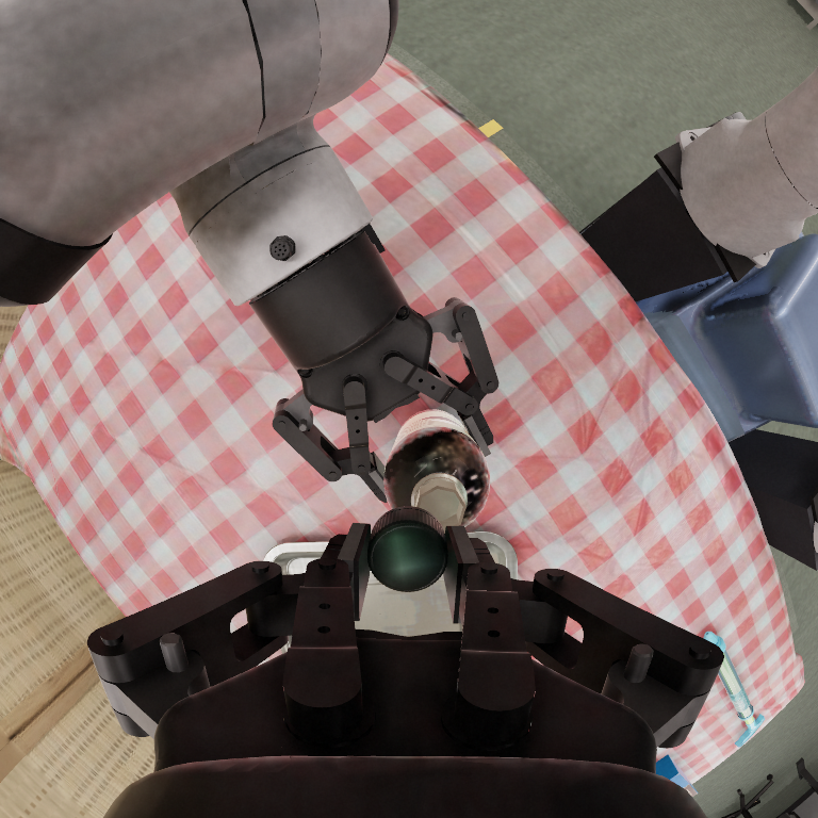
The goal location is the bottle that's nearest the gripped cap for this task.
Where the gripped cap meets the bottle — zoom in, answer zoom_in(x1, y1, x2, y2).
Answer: zoom_in(320, 440, 500, 620)
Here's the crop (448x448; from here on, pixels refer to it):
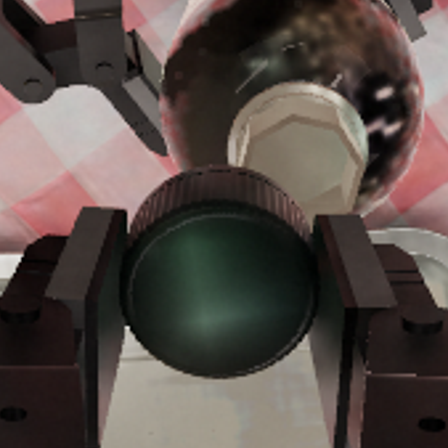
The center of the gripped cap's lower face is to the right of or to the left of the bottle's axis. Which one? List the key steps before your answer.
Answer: Leading end at [219, 251], bottle at [301, 175]
Gap along the axis ≈ 33.1 mm
Pushed straight on, it lands at [225, 182]
Its miss has a component of 75.5 px to the left
Scale that way ≈ 5.27 px/mm
Offset = 75.5 / 5.27 = 14.3 mm
Answer: Left
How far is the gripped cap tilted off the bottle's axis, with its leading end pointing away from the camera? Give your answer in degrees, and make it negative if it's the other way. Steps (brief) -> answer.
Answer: If it were straight, the gripped cap would be seen about 24° from end-on
It's seen about 23° from end-on
Its back end leans 24 - 23 = 1° nearer to the camera, so its leading end points further from the camera
Answer: 1
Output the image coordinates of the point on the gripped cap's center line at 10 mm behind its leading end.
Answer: [219, 276]
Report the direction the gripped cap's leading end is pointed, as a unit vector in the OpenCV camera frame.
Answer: [0.00, -0.08, 1.00]
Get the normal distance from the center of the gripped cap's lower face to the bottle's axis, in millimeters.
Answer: 14.4
